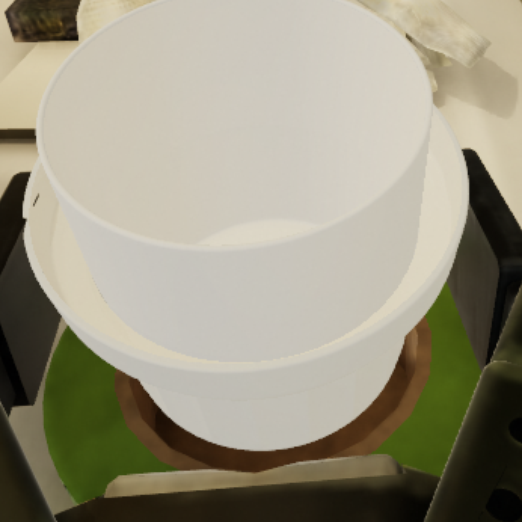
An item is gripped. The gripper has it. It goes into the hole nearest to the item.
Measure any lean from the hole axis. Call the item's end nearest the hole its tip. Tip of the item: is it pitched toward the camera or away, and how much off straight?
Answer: Away, 12°
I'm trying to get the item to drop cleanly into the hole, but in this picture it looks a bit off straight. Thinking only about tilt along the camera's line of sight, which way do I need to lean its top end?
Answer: Away from the camera
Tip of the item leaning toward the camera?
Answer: No
